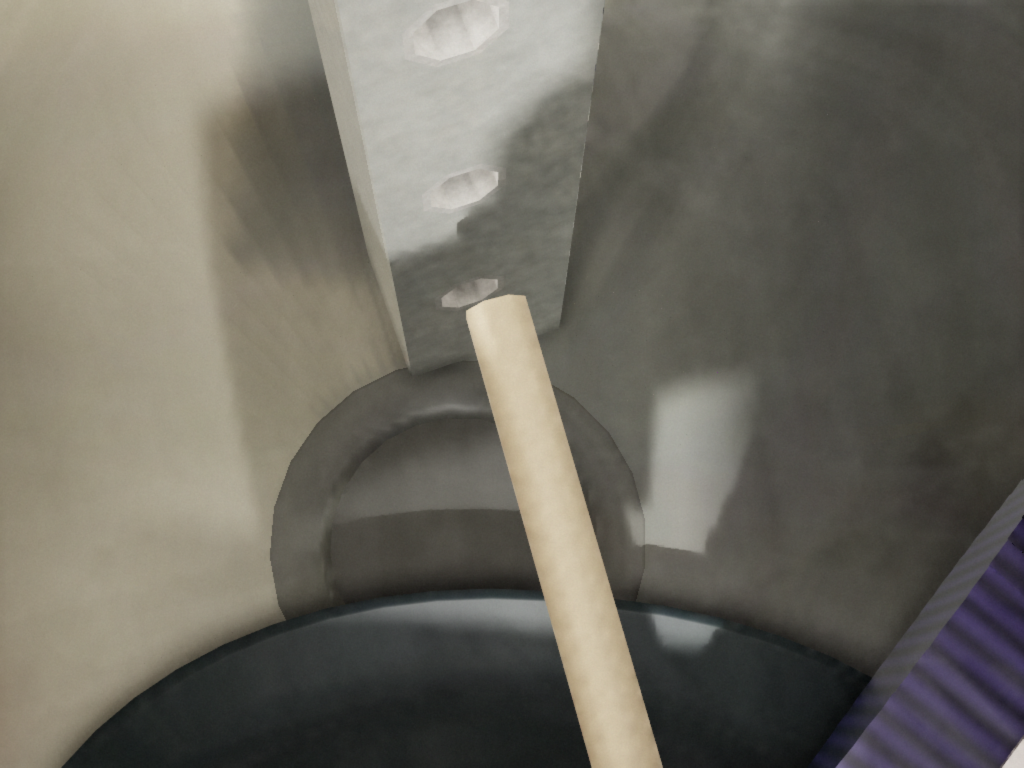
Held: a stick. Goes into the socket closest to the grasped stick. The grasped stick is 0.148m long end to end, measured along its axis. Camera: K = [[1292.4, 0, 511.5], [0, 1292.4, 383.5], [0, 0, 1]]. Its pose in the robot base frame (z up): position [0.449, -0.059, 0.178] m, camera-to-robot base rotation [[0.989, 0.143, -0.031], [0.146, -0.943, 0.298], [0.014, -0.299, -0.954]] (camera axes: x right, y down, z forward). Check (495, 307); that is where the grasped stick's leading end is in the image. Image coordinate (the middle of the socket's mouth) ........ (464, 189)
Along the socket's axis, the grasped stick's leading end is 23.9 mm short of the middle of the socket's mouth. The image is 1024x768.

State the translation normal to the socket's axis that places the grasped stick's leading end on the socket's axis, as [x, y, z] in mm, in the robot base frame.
[2.4, 1.3, -3.9]
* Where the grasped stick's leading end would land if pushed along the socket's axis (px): (449, 184)

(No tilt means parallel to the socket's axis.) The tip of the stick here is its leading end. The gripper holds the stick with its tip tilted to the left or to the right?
The tip is tilted to the right.

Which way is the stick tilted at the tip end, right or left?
Right

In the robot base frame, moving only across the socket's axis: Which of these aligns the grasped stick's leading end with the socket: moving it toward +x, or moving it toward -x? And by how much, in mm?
+x, 2.4 mm
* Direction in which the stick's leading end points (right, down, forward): [-0.27, -0.94, 0.23]

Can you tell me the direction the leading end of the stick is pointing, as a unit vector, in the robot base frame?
[-0.40, 0.91, 0.06]

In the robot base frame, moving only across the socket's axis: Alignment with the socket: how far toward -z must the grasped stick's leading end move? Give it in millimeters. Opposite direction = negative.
3.9

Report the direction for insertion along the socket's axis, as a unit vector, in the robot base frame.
[-0.47, 0.88, 0.00]
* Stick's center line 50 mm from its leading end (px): (578, 598)

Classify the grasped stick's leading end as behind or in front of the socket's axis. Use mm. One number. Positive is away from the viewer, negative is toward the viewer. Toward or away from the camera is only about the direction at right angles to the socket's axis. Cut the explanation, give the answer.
-4.2

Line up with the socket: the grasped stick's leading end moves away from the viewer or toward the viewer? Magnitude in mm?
Away, 4.2 mm

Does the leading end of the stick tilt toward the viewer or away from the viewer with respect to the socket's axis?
Toward

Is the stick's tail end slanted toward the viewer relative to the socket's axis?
No
